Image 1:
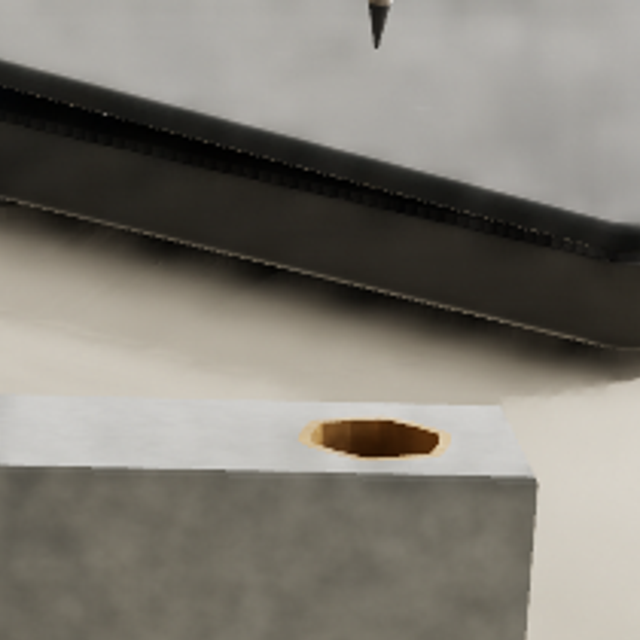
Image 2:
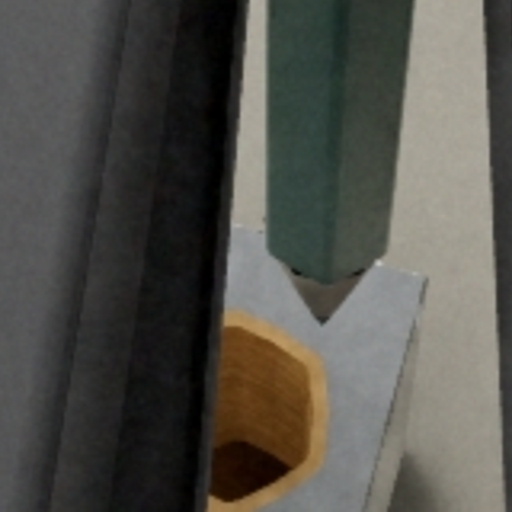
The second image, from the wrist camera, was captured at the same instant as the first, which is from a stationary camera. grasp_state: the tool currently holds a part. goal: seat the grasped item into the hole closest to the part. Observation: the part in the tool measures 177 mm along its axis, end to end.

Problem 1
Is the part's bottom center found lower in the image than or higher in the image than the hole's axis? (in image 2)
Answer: lower

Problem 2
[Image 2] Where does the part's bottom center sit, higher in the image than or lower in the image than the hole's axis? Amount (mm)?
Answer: lower, 5 mm

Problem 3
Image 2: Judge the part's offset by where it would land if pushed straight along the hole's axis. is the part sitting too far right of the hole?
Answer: yes
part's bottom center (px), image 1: [376, 48]
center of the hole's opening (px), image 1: [375, 438]
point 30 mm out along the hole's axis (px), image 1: [395, 118]
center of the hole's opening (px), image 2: [230, 412]
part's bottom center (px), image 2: [322, 322]
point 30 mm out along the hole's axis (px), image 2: [225, 282]
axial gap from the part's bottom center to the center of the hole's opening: 38 mm
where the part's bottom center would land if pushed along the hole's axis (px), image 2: [315, 480]
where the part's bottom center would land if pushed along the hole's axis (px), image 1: [350, 460]
